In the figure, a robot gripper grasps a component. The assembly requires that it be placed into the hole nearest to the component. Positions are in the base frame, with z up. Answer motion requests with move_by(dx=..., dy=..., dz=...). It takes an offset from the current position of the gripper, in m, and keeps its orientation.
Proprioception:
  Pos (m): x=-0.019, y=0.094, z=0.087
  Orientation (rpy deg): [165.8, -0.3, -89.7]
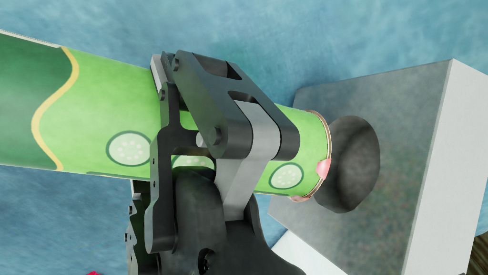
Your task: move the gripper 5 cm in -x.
move_by(dx=-0.050, dy=0.000, dz=0.000)
